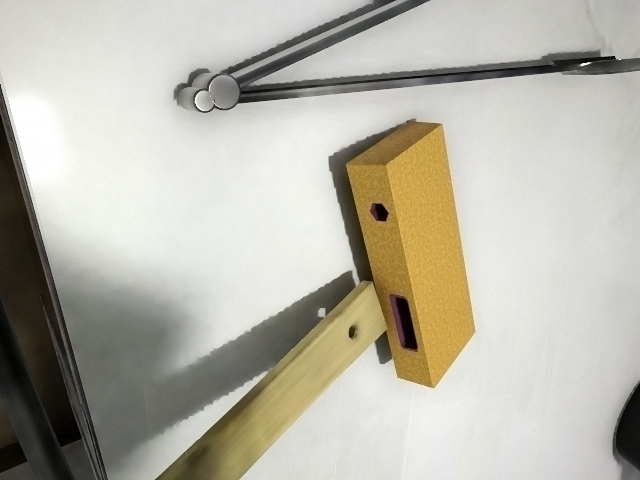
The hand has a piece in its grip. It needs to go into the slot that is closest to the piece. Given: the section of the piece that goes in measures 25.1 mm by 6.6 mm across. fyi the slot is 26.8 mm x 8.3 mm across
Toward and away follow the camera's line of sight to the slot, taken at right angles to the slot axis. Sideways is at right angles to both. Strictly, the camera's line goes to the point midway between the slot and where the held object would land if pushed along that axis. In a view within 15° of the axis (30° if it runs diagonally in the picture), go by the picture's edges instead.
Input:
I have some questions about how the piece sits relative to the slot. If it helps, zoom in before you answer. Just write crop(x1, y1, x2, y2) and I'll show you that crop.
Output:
crop(210, 180, 510, 480)
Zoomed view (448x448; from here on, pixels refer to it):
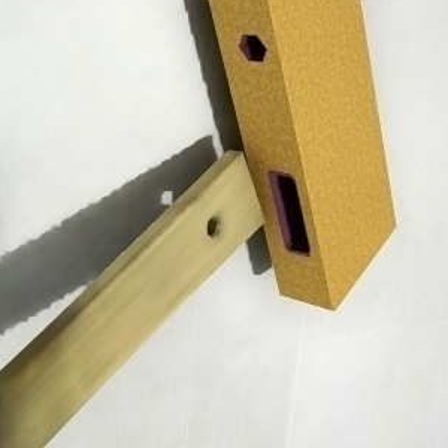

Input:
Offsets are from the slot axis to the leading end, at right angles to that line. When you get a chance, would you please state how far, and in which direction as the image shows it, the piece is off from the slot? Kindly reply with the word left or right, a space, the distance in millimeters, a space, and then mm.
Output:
left 14 mm

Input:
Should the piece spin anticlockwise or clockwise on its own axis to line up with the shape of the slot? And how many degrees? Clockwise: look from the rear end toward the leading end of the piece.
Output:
2.7° clockwise

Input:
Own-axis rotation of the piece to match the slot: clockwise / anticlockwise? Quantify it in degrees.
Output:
2.7° clockwise

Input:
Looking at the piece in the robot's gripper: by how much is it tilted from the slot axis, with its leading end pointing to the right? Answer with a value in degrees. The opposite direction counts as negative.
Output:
+0.4

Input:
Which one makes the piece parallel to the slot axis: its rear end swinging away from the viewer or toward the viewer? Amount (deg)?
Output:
1.2° toward

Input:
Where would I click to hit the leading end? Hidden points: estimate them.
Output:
(248, 185)

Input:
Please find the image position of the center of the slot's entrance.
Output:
(289, 214)

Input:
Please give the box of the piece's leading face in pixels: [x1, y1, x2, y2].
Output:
[228, 147, 267, 222]

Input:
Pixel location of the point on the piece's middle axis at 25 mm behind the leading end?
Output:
(196, 236)

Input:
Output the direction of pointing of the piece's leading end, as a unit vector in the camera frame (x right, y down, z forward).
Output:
[0.62, -0.48, 0.62]

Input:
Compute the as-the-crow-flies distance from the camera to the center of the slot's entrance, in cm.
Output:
23.9 cm

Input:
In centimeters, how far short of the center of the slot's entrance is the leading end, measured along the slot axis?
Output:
0.2 cm

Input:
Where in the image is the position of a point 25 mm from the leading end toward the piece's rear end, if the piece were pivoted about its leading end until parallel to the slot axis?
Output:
(198, 236)

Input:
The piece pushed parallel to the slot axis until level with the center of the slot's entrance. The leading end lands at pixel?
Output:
(251, 181)

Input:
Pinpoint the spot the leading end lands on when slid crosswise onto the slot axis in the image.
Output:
(286, 218)
